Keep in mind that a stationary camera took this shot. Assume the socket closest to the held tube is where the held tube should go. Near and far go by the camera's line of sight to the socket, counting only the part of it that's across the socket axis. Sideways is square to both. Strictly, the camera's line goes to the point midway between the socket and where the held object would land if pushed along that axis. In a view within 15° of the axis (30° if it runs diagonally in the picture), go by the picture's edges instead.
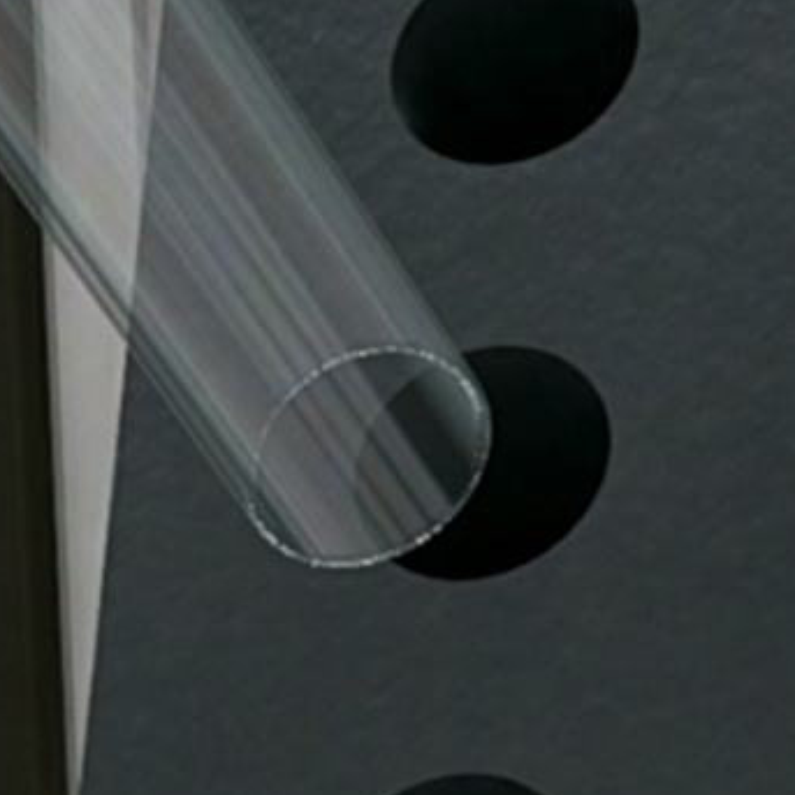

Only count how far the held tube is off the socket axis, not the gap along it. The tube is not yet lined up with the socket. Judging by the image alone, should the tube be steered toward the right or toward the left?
Toward the right
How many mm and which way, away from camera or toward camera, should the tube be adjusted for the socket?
3.3 mm away from the camera.
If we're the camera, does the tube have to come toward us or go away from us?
away from us
